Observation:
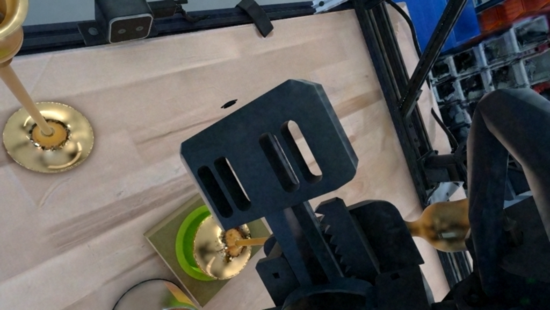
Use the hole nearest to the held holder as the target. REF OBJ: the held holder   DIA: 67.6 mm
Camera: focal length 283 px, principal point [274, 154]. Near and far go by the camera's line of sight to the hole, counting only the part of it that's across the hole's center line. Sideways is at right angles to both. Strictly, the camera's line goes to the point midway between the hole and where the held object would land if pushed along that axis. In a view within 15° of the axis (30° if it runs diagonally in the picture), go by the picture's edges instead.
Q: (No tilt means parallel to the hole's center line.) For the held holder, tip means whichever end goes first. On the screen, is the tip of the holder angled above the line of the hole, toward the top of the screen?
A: No
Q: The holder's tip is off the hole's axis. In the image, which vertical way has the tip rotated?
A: Down
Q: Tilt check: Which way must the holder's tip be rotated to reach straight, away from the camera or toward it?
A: The tip must be rotated 2° away from the camera.
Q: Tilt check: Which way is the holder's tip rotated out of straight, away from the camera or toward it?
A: The tip is rotated 2° toward the camera.
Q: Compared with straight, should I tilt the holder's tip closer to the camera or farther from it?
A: Farther from the camera.
